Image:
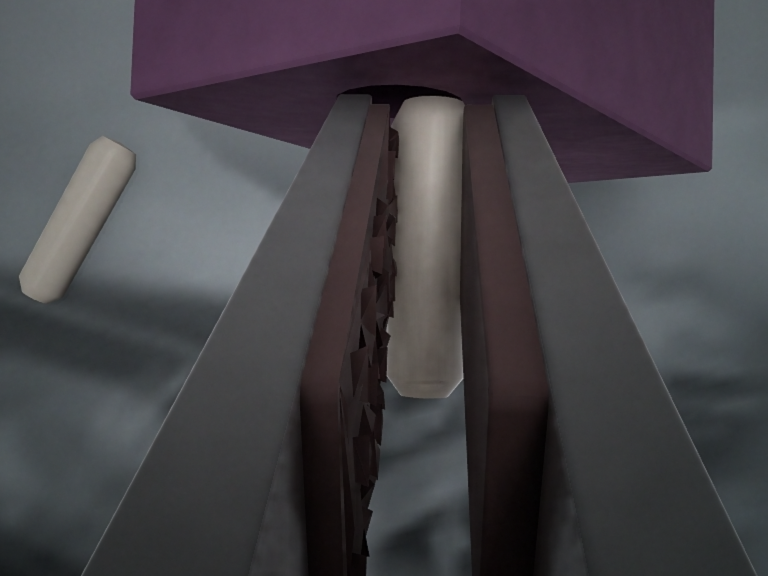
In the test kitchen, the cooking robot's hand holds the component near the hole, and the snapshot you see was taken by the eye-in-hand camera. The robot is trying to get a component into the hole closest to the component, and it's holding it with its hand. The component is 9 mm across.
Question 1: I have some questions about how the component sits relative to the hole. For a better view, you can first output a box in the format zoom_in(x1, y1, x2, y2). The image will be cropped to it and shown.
zoom_in(220, 10, 610, 400)
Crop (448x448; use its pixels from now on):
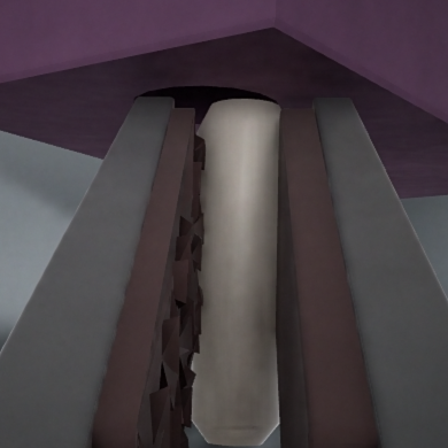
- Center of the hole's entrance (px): [205, 106]
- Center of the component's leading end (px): [245, 102]
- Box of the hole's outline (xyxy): [131, 85, 280, 124]
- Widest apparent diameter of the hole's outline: 149 px
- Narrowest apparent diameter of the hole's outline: 39 px
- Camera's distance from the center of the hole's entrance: 10.3 cm
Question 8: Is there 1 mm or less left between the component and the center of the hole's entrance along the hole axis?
Yes
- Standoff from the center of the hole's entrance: 0.4 mm
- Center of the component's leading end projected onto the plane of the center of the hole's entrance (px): [245, 98]
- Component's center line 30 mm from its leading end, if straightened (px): [236, 415]
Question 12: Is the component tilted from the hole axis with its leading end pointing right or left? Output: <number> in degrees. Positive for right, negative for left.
0
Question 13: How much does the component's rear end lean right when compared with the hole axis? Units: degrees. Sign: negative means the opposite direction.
0
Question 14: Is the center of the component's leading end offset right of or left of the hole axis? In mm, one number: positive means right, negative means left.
3.9
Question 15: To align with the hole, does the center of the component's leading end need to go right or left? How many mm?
Left, 3.9 mm
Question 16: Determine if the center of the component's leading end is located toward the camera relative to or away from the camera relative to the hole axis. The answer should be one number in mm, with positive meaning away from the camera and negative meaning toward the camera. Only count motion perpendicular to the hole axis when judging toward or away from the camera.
-3.4
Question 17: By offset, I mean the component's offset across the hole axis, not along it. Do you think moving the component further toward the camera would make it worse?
Yes
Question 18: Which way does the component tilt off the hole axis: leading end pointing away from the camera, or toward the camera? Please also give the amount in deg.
Toward, 1 deg
